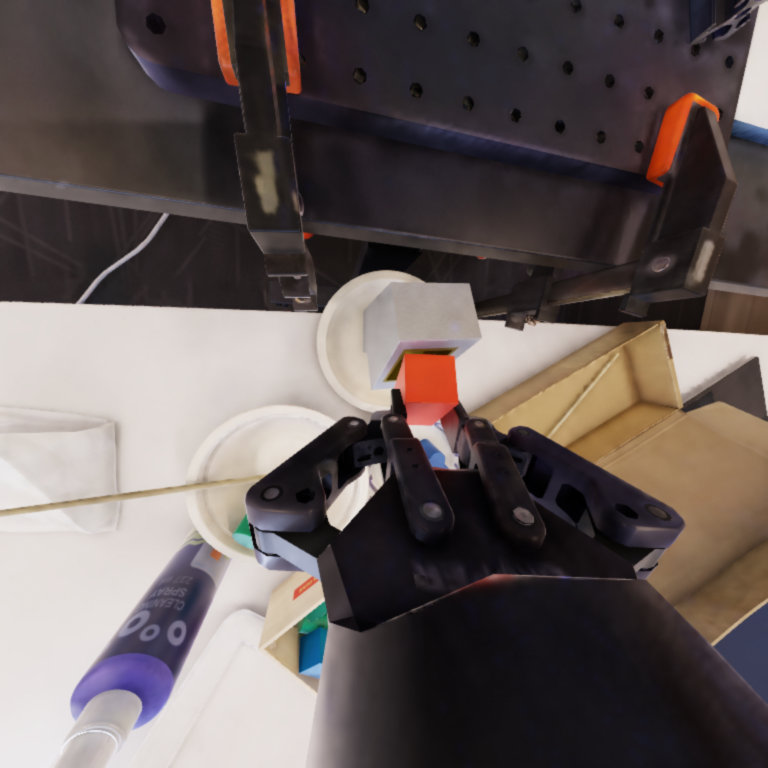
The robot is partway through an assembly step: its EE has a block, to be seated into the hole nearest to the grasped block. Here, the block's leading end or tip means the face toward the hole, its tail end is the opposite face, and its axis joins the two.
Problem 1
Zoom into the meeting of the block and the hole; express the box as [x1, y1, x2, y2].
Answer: [370, 320, 510, 460]
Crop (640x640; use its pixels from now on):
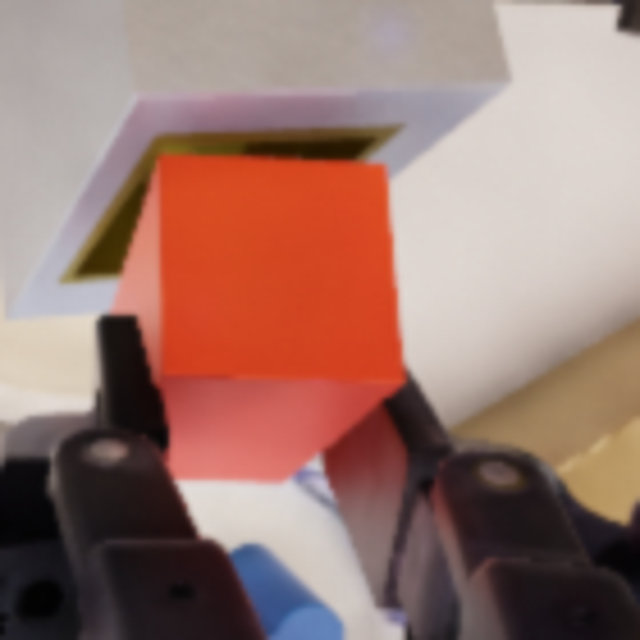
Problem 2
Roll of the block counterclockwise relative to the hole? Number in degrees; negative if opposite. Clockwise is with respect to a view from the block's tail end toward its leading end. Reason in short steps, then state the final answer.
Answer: Across its leading end, its midline runs from (130, 243) to (323, 251)
Matched to the hole, that would run from (132, 239) to (319, 255)
So it's rolled about 7° counterclockwise
So: +7
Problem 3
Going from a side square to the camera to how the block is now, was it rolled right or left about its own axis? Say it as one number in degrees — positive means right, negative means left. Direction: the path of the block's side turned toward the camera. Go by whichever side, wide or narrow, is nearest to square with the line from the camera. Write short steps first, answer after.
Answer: Across its leading end, its midline runs from (130, 243) to (323, 251)
Square to the camera, that would run from (130, 251) to (326, 243)
So it's rolled about 12° right
So: +12
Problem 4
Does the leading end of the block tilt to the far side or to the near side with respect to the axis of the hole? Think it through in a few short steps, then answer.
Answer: If it were straight, the block would be seen about 75° from end-on
It's seen about 67° from end-on
Its tail end leans 75 - 67 = 8° to the near side, so its leading end points to the far side
So: far side
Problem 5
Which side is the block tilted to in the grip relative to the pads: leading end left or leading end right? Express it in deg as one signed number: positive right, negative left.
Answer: -2
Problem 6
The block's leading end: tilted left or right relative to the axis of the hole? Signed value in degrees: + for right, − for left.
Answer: +7
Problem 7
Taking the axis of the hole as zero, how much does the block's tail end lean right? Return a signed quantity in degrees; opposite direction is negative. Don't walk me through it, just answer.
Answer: -7
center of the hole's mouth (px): (204, 217)
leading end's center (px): (227, 247)
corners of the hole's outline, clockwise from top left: (163, 146), (379, 137), (233, 267), (71, 277)
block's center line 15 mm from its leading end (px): (230, 343)
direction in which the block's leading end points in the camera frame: [0.01, -0.94, 0.35]
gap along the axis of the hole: 7.8 mm
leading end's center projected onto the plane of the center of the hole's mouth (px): (219, 197)
